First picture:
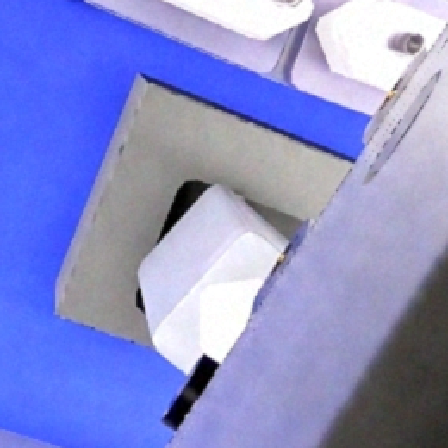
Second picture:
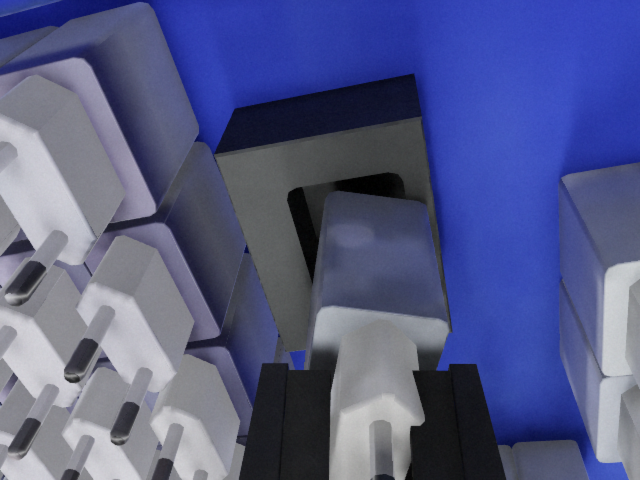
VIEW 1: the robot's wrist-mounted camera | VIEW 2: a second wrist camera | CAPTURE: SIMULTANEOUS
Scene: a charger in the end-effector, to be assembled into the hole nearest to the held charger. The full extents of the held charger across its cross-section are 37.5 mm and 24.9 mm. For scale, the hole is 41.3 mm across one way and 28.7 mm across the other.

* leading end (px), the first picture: [244, 285]
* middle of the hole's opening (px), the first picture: [253, 277]
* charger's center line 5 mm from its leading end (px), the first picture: [248, 292]
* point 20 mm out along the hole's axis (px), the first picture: [270, 304]
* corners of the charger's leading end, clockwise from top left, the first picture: [216, 177], [353, 297], [271, 388], [131, 272]
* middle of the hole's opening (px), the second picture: [357, 248]
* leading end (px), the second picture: [365, 256]
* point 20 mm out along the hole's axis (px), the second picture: [356, 299]
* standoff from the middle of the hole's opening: 1.9 mm
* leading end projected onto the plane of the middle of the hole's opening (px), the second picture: [365, 252]
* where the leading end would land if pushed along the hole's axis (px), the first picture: [243, 282]
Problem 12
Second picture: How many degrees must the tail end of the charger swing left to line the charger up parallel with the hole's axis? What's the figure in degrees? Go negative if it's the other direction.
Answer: +1
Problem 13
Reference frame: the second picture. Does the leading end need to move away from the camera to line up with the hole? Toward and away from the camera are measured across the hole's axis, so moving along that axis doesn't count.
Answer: no
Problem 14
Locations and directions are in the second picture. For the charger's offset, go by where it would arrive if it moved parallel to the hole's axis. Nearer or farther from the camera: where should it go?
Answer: nearer
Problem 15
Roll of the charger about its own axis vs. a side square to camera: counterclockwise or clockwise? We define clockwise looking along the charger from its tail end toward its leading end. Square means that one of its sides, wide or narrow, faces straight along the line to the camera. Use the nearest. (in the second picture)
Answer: clockwise
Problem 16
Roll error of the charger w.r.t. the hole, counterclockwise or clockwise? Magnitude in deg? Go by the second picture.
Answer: clockwise, 20°
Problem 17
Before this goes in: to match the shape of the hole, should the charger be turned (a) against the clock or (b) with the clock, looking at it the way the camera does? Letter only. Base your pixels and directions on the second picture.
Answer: a
